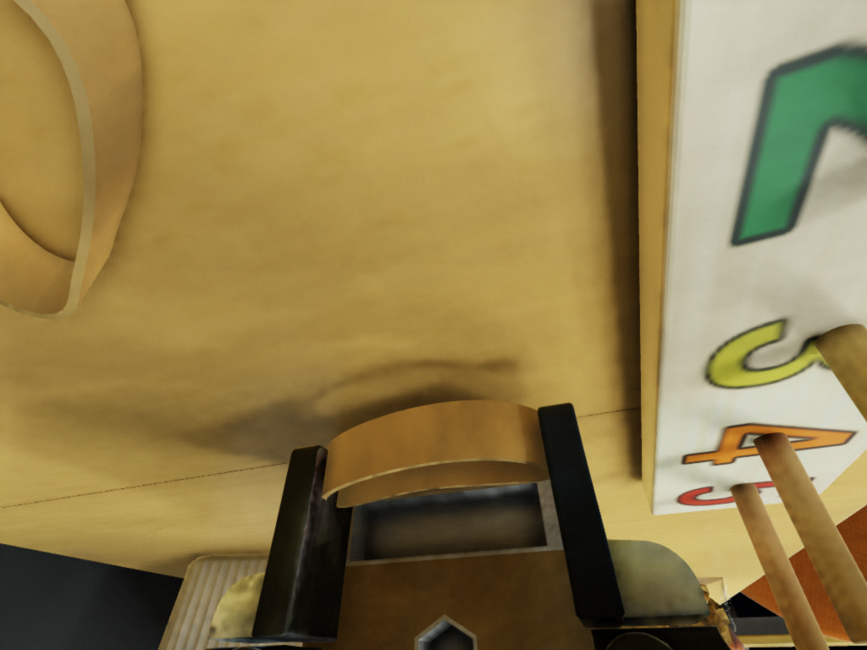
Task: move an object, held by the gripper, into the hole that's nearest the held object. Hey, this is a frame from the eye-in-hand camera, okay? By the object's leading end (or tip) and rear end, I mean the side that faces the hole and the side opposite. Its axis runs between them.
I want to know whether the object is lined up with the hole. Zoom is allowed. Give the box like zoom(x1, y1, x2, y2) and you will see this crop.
zoom(180, 130, 700, 650)
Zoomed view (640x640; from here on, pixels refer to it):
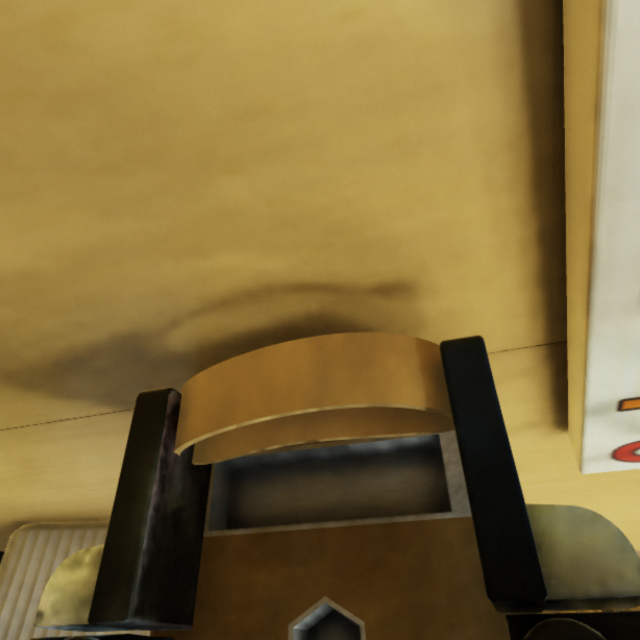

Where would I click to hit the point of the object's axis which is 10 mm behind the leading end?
(301, 396)

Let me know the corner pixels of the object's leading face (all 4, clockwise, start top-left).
(198, 404), (447, 363), (461, 429), (192, 466)

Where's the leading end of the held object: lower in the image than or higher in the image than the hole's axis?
higher

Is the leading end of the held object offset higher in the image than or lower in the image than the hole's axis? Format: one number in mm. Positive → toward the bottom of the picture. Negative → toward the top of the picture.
-3.8

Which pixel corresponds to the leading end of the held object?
(317, 416)

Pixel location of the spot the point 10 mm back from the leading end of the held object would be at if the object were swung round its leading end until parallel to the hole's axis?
(301, 396)

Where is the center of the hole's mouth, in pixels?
(322, 483)

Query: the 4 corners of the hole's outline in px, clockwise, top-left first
(215, 459), (439, 434), (451, 511), (208, 531)

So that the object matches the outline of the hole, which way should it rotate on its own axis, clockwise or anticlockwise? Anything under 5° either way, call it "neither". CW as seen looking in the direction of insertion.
neither

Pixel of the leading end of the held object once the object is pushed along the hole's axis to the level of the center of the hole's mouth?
(357, 463)

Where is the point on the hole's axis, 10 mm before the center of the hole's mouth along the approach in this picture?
(309, 472)

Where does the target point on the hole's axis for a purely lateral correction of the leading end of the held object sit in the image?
(273, 440)

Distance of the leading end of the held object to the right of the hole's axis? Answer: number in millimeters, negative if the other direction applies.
8.9

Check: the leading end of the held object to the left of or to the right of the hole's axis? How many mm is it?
8.9 mm right

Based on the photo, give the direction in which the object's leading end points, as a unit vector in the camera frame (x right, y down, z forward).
[0.30, 0.60, 0.74]
